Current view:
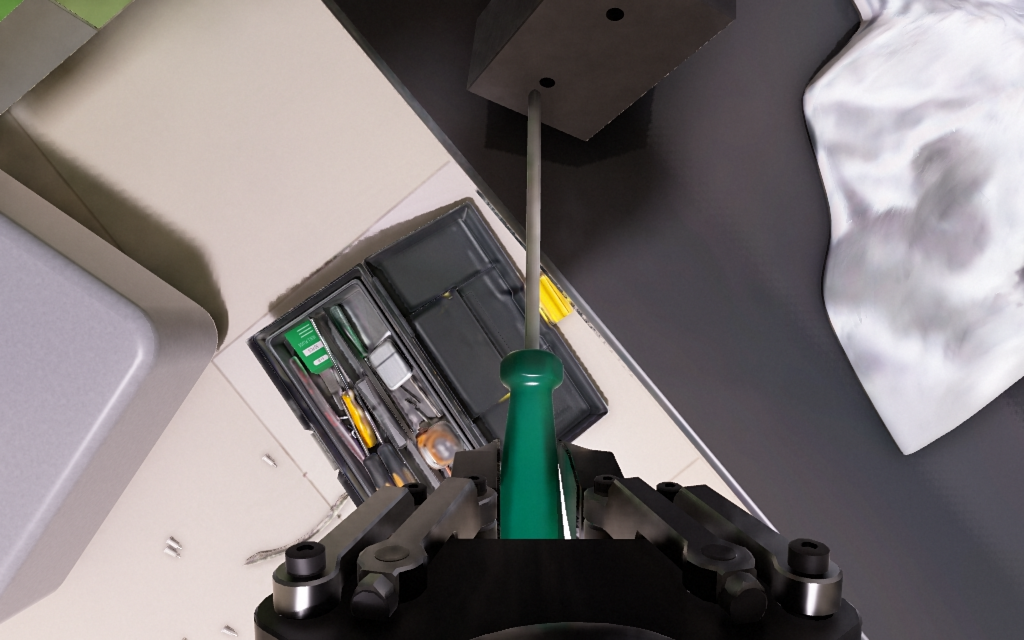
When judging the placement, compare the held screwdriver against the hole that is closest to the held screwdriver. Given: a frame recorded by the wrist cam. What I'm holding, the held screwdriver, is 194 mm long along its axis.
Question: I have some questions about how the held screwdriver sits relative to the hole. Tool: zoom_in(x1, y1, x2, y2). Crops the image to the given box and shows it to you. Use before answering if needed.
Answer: zoom_in(480, 50, 610, 180)
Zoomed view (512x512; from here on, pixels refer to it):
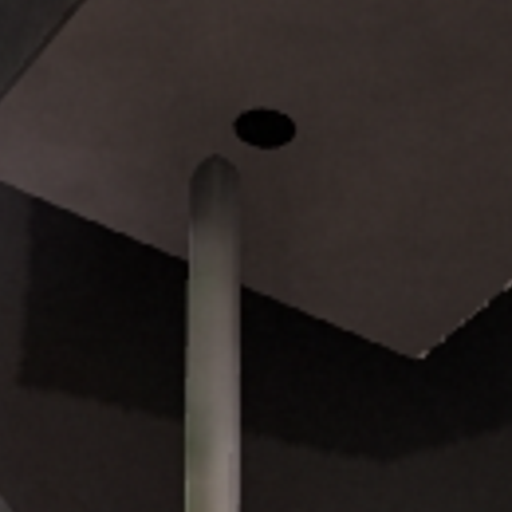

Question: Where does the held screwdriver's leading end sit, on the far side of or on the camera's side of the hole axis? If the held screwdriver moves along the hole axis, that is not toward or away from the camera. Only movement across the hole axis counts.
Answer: Camera's side

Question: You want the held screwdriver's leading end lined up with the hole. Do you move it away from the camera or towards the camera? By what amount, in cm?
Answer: 0.16 cm away

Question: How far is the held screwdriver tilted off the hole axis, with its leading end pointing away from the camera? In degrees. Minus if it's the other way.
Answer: -0.8

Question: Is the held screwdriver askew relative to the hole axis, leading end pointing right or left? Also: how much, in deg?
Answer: 5.0 deg left

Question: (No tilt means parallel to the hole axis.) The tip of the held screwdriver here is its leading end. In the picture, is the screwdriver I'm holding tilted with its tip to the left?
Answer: Yes

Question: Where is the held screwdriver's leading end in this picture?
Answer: (215, 165)

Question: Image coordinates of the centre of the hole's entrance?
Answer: (265, 128)

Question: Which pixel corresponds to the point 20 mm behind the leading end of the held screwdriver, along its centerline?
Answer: (214, 356)

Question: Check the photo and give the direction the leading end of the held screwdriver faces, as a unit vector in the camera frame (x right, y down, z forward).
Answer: [0.02, -0.94, 0.34]

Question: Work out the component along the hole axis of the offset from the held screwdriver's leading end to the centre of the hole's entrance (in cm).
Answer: 0.58

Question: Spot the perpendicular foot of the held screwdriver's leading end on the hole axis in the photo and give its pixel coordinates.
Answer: (259, 181)

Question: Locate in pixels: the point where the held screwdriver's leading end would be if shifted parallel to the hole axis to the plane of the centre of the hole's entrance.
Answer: (221, 112)
